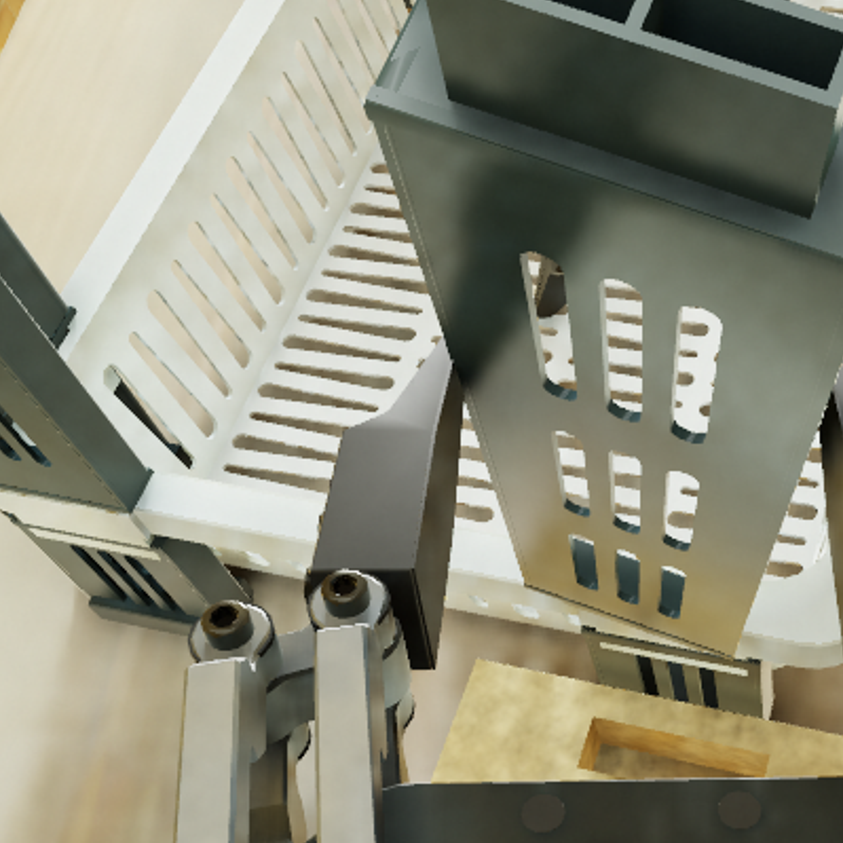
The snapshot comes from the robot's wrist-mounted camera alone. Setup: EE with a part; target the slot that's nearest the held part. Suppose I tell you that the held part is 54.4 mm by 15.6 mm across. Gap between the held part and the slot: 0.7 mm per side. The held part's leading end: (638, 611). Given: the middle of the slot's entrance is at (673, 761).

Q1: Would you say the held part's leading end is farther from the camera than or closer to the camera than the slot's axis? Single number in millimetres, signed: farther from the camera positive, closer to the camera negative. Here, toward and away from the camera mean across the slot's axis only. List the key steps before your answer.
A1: Leading end at (638, 611), slot at (673, 761)
Gap along the axis ≈ 69.2 mm
Pushed straight in, it lands at (659, 718)
Its miss has a component of 44.9 px farther from the camera
Scale that way ≈ 3.06 px/mm
Offset = 44.9 / 3.06 = 14.7 mm
Answer: 14.7
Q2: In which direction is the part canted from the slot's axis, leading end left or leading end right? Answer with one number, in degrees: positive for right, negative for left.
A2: -3
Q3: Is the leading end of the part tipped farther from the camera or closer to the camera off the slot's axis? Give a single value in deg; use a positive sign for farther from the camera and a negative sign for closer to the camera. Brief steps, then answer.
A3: Leading end at (638, 611)
50 mm back along its center line: (639, 559)
If it were straight, that would be at (618, 507)
The difference has a component of 50.5 px closer to the camera
At about 3.75 px/mm, that's 50.5 / 3.75 = 13.5 mm
Its tail end leans asin(13.5 / 50) = 16° that way, so its leading end points farther from the camera
Answer: 16
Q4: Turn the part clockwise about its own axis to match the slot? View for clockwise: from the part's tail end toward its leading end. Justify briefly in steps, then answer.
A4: Across its leading end, its midline runs from (569, 587) to (708, 636)
Matched to the slot, that would run from (567, 593) to (709, 630)
So it's rolled about 5° clockwise
Answer: no
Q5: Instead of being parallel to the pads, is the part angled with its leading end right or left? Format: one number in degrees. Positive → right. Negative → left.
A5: 0
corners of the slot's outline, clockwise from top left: (592, 716), (770, 754), (757, 808), (576, 767)
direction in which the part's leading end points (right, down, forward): [-0.05, 0.29, 0.96]
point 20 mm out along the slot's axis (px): (668, 735)
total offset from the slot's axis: 14.7 mm
